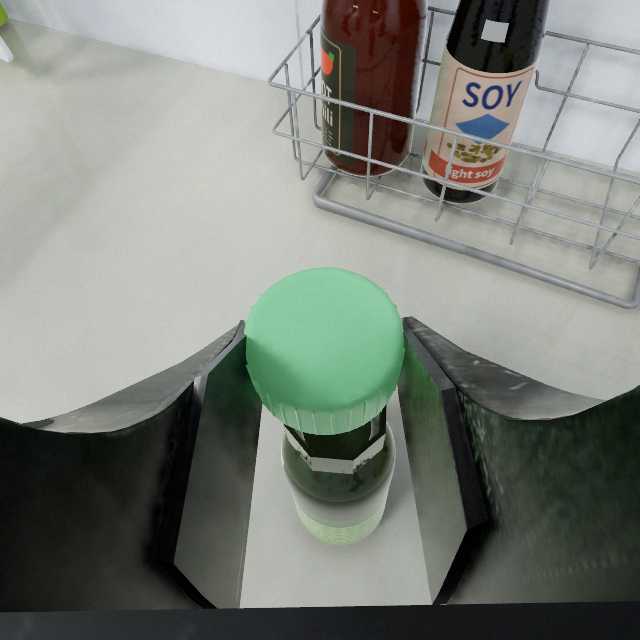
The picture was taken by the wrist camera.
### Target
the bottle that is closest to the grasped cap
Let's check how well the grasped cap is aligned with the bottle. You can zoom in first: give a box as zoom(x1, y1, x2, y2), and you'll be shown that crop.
zoom(220, 250, 500, 530)
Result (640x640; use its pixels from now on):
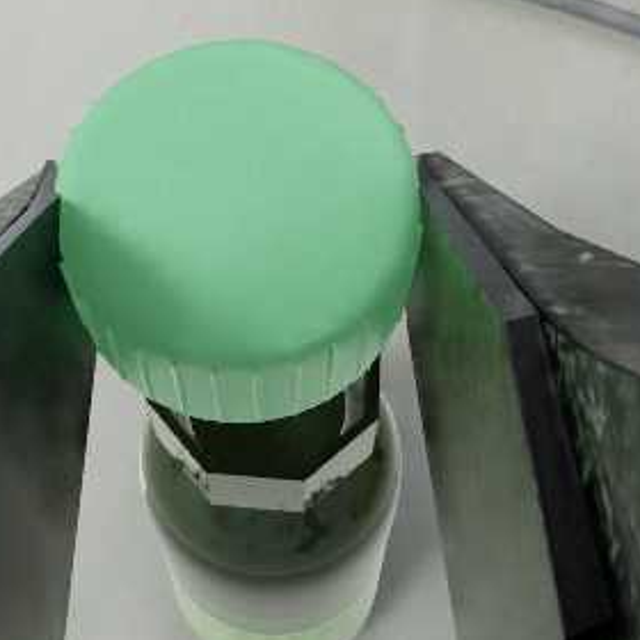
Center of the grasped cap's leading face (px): (240, 261)
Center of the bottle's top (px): (265, 362)
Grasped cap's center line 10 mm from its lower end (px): (238, 221)
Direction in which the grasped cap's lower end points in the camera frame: [0.04, 0.48, 0.87]
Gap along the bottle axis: 25.5 mm
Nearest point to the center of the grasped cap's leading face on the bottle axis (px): (261, 277)
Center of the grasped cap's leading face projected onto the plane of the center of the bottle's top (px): (247, 348)
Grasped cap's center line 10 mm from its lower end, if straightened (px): (237, 218)

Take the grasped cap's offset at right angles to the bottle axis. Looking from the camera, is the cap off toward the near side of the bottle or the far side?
Far side

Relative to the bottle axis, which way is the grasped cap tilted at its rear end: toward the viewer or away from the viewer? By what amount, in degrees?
2° toward

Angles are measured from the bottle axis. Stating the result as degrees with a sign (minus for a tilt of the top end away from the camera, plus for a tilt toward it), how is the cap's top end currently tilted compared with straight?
+2°

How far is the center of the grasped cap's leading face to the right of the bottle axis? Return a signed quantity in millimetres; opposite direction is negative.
-2.1

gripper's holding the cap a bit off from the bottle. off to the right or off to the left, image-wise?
to the left
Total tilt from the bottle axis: 2°
